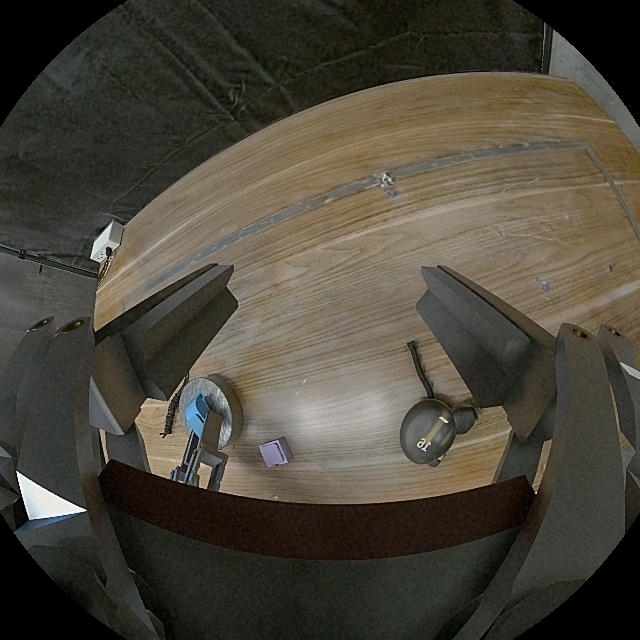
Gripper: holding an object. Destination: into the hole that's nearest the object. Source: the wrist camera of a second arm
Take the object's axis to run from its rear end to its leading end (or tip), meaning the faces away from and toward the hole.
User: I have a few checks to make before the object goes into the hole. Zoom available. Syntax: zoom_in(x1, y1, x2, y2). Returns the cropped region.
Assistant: zoom_in(150, 360, 250, 460)
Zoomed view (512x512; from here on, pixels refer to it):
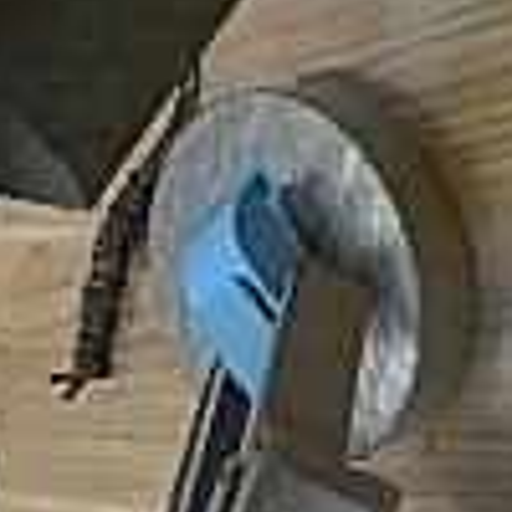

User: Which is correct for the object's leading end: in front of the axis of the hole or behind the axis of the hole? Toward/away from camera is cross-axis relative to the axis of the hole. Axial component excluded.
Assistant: in front

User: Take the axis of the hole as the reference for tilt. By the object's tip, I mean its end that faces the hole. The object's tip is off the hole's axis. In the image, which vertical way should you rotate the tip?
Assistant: Down

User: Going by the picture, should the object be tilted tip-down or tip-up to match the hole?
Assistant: tip-down

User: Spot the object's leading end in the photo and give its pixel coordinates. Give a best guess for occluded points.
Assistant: (280, 280)

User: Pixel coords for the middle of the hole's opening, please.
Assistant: (269, 283)

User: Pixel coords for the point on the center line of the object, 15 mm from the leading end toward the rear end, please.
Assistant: (244, 302)

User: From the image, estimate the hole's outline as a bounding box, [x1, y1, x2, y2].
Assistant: [196, 169, 351, 393]

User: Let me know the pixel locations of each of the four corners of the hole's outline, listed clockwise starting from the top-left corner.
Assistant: (260, 169), (351, 331), (281, 393), (196, 237)

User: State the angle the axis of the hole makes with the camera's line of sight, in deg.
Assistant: 47°

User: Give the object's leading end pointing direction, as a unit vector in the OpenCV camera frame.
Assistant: [0.28, -0.10, 0.96]

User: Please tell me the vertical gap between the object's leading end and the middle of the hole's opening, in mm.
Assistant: 12.7 mm
